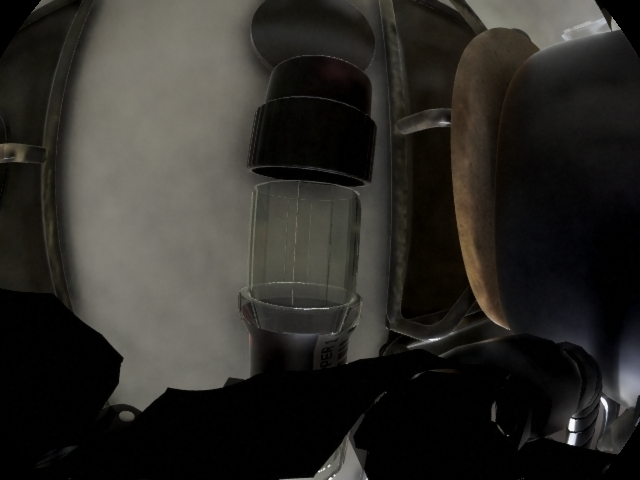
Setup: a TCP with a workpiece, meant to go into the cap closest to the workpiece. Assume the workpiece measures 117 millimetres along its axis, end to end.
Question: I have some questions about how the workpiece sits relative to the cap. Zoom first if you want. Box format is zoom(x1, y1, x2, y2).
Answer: zoom(100, 80, 420, 400)
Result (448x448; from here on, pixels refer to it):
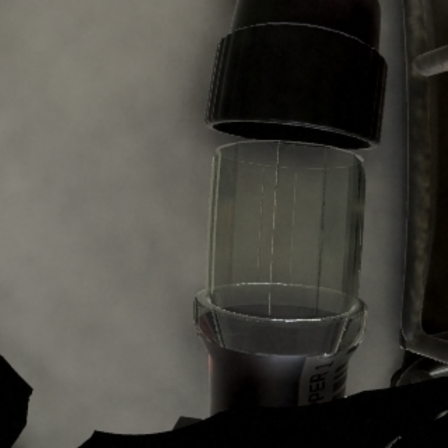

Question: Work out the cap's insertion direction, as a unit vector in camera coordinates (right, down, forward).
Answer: [0.12, -0.98, -0.12]

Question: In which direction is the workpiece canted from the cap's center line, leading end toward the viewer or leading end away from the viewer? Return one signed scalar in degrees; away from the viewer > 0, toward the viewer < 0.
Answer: 7

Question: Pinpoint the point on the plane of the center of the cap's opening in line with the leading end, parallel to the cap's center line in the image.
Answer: (291, 136)

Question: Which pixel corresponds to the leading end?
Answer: (289, 156)

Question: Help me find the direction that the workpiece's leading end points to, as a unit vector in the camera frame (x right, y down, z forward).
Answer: [0.06, -1.00, -0.01]

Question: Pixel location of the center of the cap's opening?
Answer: (291, 136)

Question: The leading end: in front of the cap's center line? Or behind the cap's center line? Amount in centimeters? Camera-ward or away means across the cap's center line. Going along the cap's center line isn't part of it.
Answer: Unclear from this view: probably between 0.2 cm in front and 1.1 cm behind. I'd look again from closer, or from another side.

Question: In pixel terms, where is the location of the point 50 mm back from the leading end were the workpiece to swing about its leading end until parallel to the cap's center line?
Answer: (268, 344)

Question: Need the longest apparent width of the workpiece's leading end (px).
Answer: 150 px

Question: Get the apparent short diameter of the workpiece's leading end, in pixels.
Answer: 26 px

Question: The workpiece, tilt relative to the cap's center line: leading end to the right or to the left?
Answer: Left

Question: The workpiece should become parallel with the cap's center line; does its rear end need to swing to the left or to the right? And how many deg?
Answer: Left, 3°

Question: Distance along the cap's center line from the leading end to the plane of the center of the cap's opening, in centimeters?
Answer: 0.5 cm

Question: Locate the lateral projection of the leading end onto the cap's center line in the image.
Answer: (289, 156)
